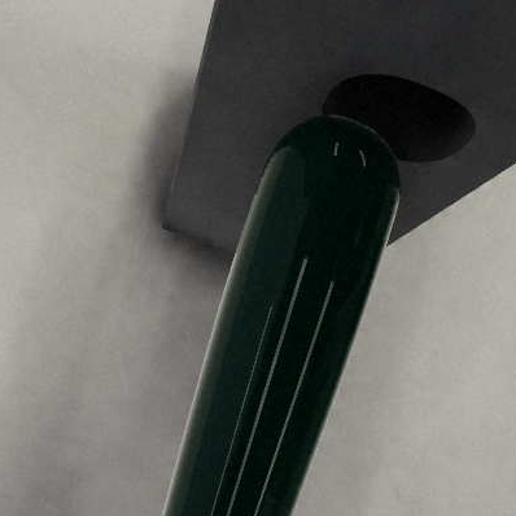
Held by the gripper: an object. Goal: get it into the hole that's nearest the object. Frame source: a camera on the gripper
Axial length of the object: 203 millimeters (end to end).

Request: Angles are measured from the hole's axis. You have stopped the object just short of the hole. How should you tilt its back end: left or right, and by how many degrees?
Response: Right, 3°
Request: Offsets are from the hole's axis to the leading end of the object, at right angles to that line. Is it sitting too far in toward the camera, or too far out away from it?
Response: Too far in toward the camera
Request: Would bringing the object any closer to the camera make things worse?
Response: Yes
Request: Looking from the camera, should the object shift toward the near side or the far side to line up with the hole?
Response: Far side
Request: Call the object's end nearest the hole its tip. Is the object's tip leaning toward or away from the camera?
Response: It's leaning toward the camera.
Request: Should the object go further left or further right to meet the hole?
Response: right
